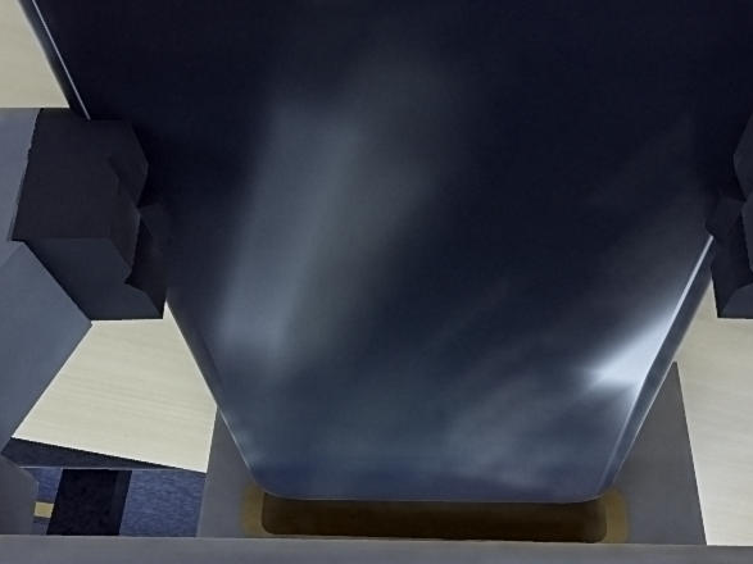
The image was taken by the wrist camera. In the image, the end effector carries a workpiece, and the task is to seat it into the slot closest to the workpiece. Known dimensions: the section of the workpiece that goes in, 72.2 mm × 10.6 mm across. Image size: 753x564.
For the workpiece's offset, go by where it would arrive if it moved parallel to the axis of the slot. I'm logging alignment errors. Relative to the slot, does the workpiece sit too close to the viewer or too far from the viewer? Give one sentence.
It sits too far from the viewer.

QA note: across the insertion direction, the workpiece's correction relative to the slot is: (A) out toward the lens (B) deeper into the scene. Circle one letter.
A

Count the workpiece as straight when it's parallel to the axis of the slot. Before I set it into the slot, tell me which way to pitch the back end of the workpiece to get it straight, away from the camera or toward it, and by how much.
Away from the camera by 5°

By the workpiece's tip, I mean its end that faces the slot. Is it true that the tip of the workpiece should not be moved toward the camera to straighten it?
No

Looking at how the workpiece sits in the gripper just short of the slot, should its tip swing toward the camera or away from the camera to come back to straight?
Its tip should swing 5° toward the camera.
